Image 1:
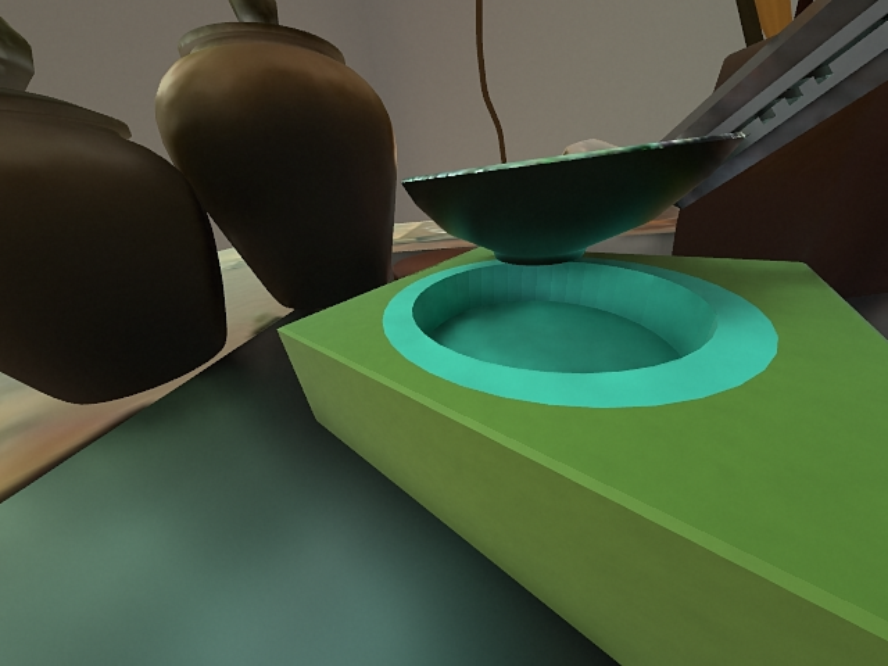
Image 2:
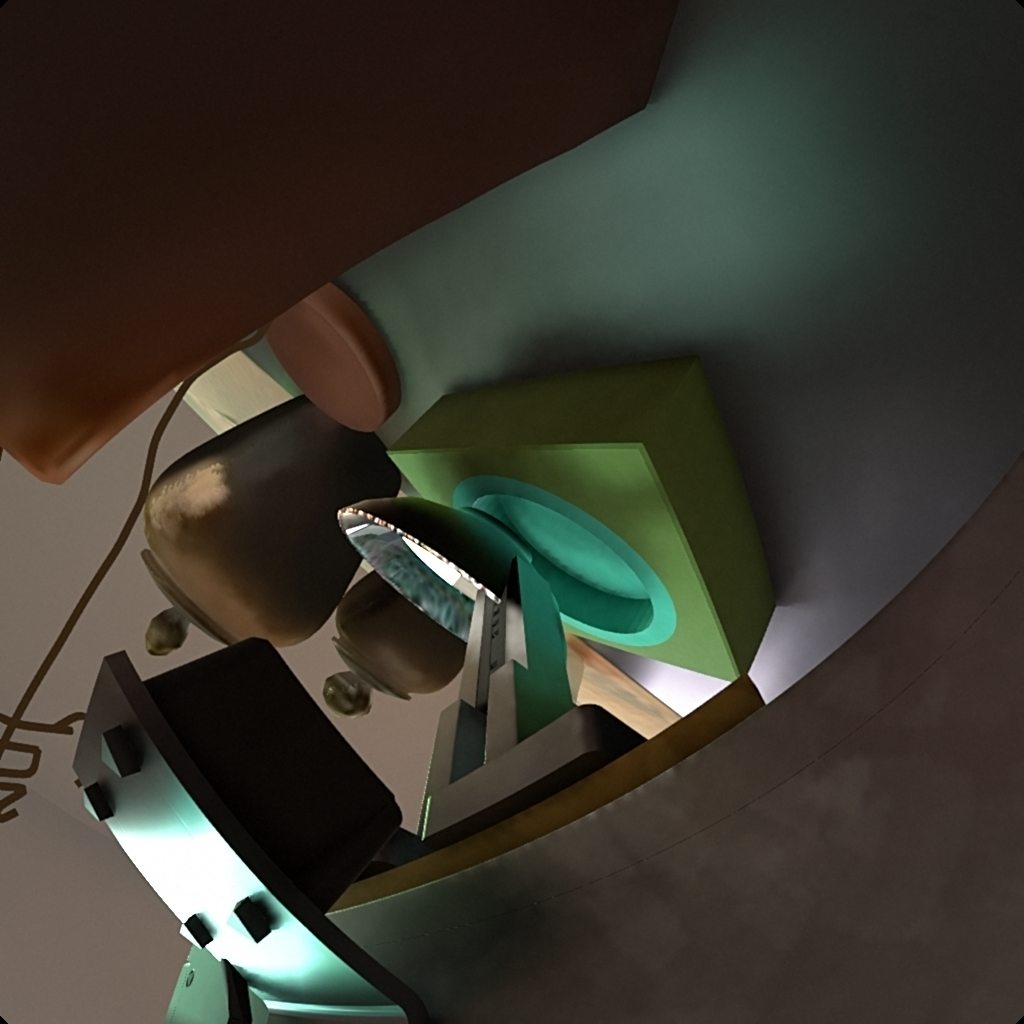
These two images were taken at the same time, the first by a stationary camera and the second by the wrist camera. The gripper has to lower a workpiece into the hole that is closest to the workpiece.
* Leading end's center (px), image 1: (537, 253)
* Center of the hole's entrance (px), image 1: (540, 294)
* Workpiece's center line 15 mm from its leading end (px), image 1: (540, 205)
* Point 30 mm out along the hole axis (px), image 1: (550, 170)
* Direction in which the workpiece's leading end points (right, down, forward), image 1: [0.12, 0.86, 0.50]
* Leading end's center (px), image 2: (493, 536)
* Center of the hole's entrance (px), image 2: (557, 571)
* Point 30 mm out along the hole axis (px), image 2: (507, 642)
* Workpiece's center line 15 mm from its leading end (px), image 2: (467, 572)
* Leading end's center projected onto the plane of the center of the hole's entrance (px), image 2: (504, 523)
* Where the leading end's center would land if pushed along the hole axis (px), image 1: (536, 270)

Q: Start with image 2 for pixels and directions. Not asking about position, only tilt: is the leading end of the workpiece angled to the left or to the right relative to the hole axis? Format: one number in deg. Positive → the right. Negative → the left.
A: -2

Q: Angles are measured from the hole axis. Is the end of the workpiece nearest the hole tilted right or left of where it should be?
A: left

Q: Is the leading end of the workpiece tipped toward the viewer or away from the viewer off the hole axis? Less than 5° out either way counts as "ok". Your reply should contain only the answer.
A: ok

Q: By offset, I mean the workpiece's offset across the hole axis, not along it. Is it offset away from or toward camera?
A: Toward

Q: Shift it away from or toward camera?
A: Away

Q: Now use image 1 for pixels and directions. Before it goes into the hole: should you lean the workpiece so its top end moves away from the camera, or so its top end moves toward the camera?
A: away

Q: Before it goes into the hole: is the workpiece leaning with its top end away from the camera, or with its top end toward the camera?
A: toward
